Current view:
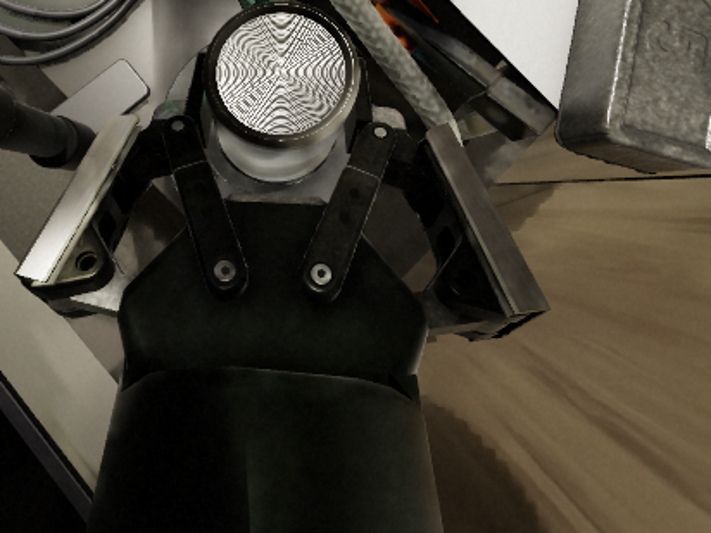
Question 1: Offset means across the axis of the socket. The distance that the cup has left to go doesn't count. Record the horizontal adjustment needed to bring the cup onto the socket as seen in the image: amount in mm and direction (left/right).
7 mm left
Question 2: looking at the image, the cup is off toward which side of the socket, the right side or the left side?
the right side
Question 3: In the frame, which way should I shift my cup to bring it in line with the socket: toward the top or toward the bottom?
bottom
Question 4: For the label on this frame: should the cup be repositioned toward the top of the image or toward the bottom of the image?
Bottom
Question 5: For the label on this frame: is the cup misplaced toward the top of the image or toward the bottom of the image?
Top
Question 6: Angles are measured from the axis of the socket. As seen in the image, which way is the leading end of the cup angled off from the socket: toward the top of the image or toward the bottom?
bottom
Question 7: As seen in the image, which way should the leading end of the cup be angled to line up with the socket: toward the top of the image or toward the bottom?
top
